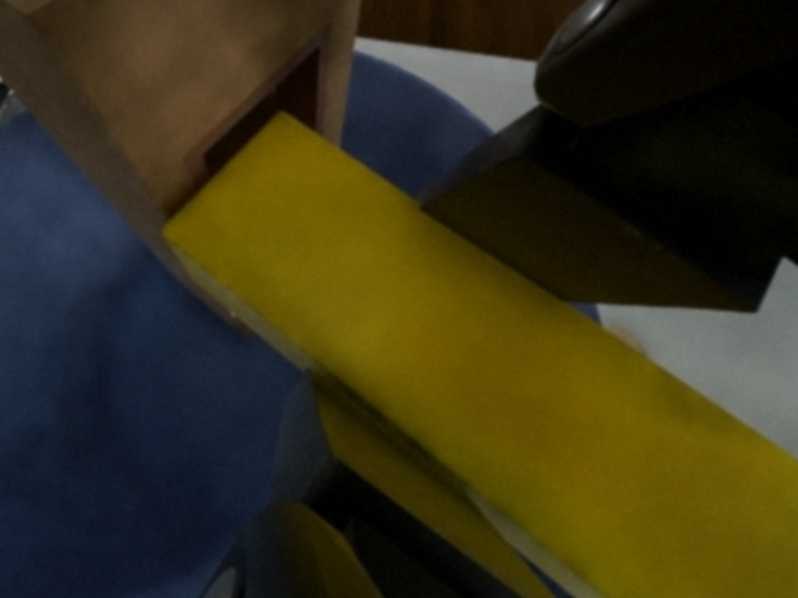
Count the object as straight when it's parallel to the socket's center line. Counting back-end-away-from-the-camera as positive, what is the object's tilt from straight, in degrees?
5 degrees
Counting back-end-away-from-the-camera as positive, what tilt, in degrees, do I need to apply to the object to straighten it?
-5 degrees
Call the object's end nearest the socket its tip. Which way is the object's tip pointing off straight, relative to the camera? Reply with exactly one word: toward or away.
toward
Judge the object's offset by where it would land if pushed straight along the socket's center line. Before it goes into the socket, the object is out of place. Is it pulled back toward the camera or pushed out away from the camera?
Pulled back
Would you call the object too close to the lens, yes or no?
Yes
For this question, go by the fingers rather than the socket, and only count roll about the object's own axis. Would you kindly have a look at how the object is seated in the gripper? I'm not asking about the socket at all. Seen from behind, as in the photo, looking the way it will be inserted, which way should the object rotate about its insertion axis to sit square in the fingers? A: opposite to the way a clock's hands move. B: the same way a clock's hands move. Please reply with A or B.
A
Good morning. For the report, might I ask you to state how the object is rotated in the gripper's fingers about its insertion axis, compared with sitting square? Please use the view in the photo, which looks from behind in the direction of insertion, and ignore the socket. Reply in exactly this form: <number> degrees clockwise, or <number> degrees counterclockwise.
12 degrees clockwise
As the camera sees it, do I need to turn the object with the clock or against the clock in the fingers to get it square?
against
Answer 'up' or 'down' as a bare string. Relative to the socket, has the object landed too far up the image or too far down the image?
down
